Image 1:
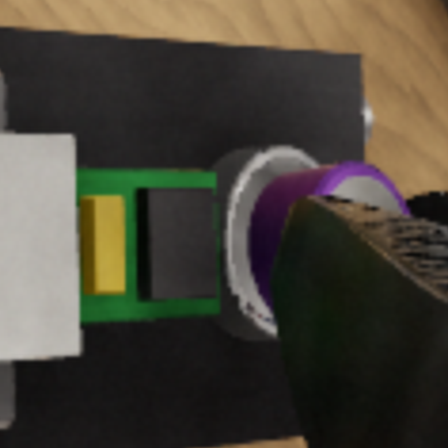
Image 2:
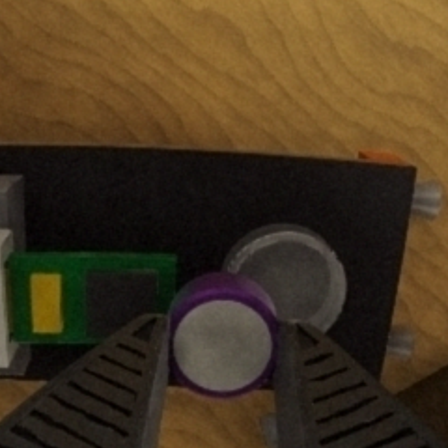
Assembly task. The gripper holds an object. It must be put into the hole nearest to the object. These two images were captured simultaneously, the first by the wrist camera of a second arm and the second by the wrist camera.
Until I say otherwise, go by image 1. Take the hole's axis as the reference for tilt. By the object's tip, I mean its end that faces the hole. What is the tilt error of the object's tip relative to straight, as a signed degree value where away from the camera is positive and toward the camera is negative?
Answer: +4°
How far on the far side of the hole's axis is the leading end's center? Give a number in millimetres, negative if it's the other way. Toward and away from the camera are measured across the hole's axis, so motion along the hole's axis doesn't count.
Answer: -12.2
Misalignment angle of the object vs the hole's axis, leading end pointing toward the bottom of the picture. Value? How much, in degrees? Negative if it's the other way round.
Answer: +5
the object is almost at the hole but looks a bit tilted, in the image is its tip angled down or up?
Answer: its tip is angled down.
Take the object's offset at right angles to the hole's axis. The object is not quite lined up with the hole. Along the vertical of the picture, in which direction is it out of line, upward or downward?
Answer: Downward
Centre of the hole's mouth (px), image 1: (287, 242)
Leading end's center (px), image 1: (299, 252)
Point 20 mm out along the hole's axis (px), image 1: (424, 237)
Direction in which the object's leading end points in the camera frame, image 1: [-0.69, 0.09, 0.72]
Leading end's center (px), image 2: (222, 324)
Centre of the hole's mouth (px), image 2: (284, 293)
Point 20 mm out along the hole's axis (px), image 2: (305, 342)
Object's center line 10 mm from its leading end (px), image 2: (222, 346)
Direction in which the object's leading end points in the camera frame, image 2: [0.01, -0.31, 0.95]
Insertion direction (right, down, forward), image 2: [-0.06, -0.40, 0.92]
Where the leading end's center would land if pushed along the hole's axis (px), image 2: (217, 297)
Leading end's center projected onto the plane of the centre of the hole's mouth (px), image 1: (221, 255)
